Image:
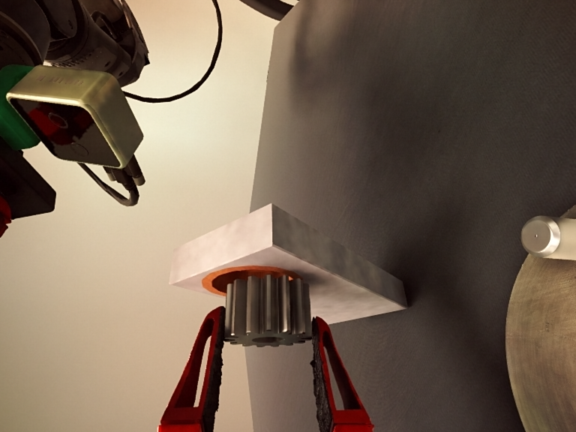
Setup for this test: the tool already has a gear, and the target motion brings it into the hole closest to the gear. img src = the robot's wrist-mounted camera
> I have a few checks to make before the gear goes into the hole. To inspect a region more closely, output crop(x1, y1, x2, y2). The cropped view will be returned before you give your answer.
crop(150, 190, 360, 400)
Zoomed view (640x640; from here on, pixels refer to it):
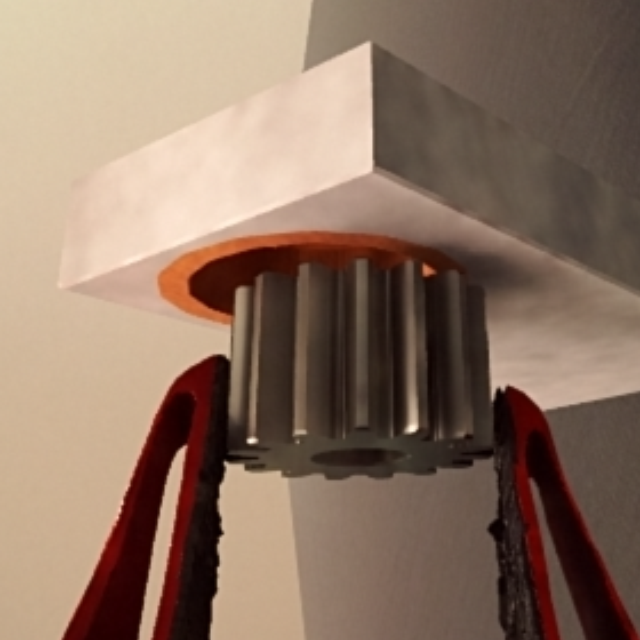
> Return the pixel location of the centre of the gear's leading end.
(360, 300)
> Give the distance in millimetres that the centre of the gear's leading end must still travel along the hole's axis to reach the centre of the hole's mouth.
4.2 mm
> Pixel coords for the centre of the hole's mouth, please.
(315, 288)
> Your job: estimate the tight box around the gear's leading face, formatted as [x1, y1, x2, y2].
[233, 255, 484, 335]
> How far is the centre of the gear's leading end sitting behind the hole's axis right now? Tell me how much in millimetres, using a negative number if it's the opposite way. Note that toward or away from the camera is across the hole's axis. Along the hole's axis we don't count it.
-6.1
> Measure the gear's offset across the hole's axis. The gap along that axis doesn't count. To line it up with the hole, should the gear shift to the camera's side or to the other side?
the other side
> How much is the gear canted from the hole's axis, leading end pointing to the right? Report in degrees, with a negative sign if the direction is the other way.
0.6
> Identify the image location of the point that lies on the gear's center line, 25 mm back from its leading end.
(360, 455)
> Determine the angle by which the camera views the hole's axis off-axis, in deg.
71.6 degrees
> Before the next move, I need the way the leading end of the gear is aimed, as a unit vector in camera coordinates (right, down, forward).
[-0.03, -0.87, 0.50]
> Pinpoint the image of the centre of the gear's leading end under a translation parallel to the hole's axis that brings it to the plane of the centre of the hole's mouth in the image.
(359, 275)
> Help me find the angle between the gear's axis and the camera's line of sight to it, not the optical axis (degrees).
72.2 degrees
